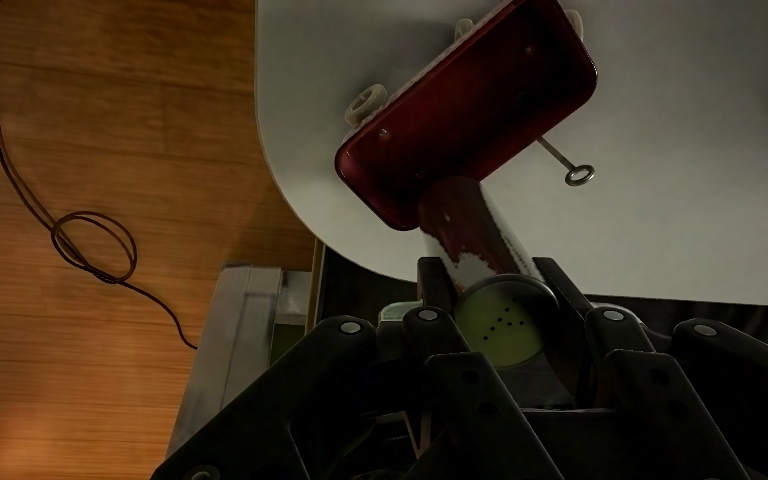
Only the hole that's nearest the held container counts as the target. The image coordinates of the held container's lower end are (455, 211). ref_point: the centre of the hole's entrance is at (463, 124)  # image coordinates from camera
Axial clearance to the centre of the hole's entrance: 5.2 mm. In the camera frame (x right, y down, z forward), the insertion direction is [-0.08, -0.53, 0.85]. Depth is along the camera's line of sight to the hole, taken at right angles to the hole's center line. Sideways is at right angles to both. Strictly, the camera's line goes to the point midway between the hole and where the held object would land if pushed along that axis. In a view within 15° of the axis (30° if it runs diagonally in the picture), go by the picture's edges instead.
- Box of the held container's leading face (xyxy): [417, 175, 492, 245]
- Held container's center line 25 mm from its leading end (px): (466, 237)
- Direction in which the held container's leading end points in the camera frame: [-0.04, -0.42, 0.90]
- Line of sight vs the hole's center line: 24 degrees

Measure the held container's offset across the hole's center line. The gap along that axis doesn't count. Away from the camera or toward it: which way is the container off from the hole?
away

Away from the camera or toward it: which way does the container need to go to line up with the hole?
toward

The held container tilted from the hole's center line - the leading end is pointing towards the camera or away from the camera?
Away

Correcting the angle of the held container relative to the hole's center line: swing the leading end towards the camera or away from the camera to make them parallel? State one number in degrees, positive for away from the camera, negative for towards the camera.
-7
